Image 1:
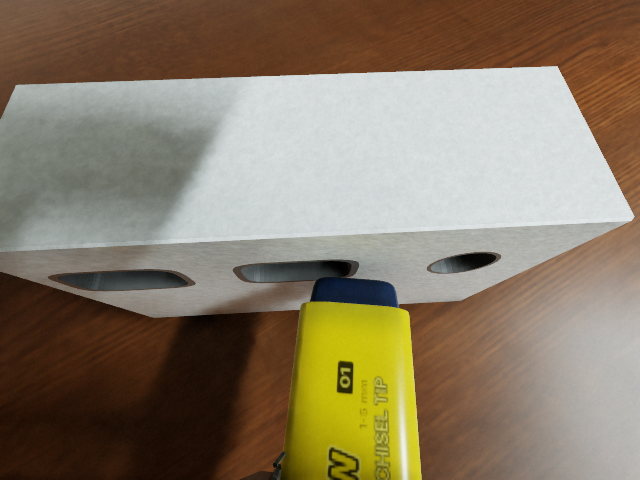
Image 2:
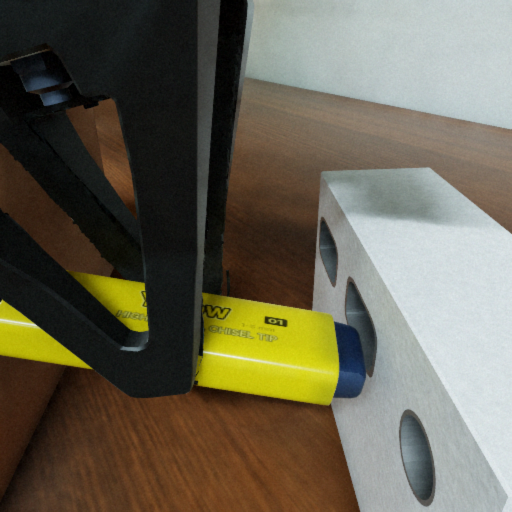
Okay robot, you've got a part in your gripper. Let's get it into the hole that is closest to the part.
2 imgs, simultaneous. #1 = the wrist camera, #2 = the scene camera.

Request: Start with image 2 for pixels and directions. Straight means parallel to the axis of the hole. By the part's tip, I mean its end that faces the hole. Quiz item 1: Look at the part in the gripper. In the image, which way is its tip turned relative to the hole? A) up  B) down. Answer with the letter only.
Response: B

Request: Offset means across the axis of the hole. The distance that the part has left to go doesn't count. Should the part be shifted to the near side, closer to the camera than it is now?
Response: No

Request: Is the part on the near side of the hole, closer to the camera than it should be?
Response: Yes

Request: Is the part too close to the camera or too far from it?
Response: Too close

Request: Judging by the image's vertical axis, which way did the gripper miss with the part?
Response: Down

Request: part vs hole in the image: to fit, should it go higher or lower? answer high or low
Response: high

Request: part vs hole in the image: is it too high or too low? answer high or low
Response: low
